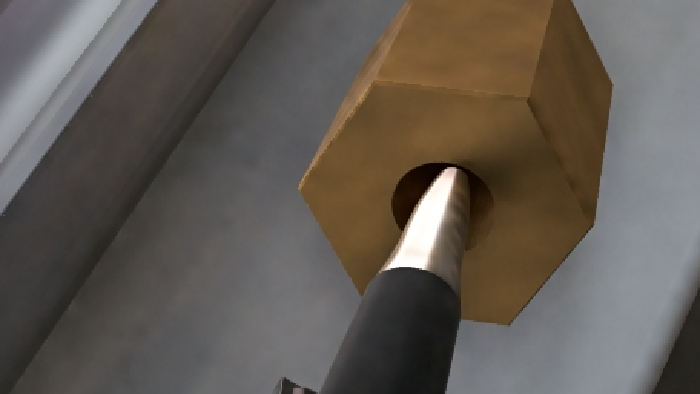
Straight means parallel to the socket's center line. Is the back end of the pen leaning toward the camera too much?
No
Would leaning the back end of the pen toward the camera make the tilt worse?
No
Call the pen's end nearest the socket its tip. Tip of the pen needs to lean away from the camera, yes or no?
Yes
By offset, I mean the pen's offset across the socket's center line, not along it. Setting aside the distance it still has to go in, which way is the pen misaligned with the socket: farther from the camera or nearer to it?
Nearer
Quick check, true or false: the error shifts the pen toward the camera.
True
